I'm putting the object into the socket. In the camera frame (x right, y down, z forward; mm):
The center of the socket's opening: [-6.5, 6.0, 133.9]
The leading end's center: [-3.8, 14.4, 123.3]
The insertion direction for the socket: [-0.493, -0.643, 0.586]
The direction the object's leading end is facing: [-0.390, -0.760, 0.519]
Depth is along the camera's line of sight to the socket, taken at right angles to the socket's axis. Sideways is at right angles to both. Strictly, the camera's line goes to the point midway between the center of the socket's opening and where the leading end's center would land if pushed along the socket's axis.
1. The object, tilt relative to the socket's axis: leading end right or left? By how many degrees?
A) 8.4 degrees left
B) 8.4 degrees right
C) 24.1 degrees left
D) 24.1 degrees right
B
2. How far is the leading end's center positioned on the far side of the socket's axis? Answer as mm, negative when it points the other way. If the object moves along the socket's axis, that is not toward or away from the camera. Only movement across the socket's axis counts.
-3.4
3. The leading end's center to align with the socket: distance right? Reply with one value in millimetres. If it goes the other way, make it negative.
3.3
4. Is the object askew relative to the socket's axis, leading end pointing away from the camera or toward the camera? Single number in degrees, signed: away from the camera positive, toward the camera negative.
-5.0
